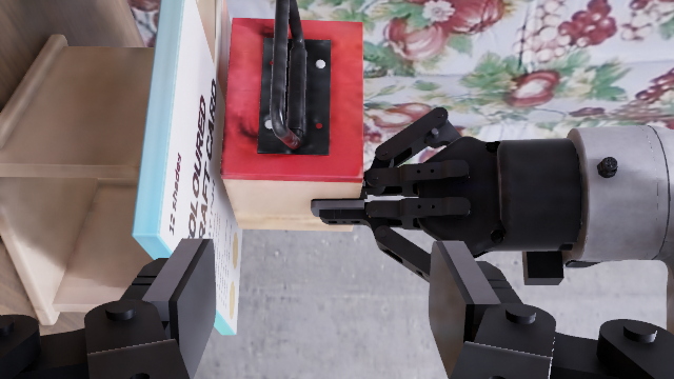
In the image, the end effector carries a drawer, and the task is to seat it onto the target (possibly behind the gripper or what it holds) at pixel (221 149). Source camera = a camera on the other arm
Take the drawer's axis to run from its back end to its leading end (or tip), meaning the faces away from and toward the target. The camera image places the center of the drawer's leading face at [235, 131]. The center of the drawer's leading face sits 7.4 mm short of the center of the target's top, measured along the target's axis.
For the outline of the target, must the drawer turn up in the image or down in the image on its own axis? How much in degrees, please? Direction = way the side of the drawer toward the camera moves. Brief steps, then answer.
Across its leading end, its midline runs from [230, 205] to [240, 63]
Matched to the target, that would run from [230, 204] to [240, 64]
So it's rolled about 1° down in the image
So: 1° up
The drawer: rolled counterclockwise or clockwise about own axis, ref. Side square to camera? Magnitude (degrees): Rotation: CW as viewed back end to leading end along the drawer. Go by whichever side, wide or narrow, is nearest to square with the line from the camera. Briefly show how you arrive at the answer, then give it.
Across its leading end, its midline runs from [230, 205] to [240, 63]
Square to the camera, that would run from [234, 209] to [237, 52]
So it's rolled about 25° clockwise
So: 25° clockwise
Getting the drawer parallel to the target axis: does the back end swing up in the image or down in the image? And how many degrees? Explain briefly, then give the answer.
Leading end at [235, 131]
50 mm back along its center line: [303, 133]
If it were straight, that would be at [303, 132]
The difference has a component of 1.1 px down in the image
At about 1.36 px/mm, that's 1.1 / 1.36 = 0.8 mm
Its back end leans asin(0.8 / 50) = 1° that way, so its leading end points up in the image
So: 1° up
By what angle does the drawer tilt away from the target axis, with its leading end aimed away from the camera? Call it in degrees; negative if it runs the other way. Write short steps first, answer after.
If it were straight, the drawer would be seen about 82° from end-on
It's seen about 83° from end-on
Its back end leans 83 - 82 = 1° farther from the camera, so its leading end points closer to the camera
So: -1
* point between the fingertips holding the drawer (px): [323, 199]
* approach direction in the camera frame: [-1.00, -0.01, -0.02]
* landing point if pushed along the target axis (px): [225, 131]
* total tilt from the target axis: 1°
